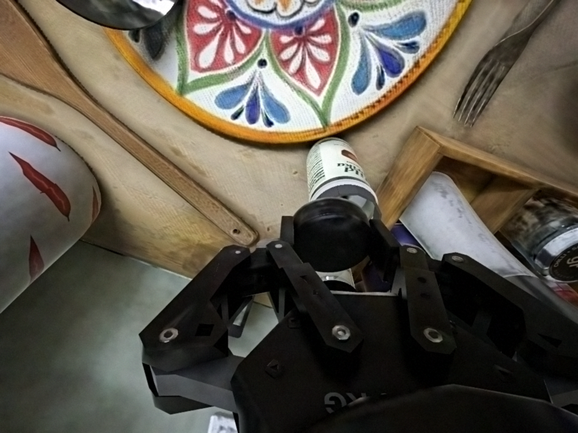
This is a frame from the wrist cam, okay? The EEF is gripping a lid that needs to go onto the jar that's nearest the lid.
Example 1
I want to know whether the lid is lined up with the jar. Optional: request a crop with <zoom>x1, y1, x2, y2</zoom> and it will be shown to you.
<zoom>250, 130, 410, 290</zoom>
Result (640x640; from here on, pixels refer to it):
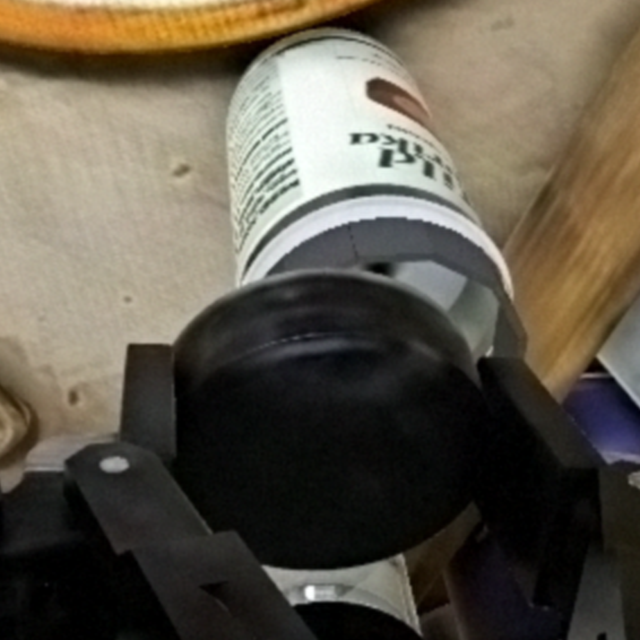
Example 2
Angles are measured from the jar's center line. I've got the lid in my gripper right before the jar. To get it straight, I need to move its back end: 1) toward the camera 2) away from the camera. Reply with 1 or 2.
1
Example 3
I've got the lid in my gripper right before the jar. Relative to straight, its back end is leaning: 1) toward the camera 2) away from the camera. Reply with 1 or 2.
2
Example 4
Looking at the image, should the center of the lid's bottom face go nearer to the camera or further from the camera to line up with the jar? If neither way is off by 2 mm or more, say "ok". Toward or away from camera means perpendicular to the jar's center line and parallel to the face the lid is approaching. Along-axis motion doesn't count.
ok
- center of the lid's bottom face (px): [314, 396]
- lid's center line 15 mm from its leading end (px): [325, 461]
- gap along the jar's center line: 2.5 mm
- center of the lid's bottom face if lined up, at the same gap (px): [388, 380]
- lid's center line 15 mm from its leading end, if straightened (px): [324, 456]
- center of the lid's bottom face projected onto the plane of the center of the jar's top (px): [312, 387]
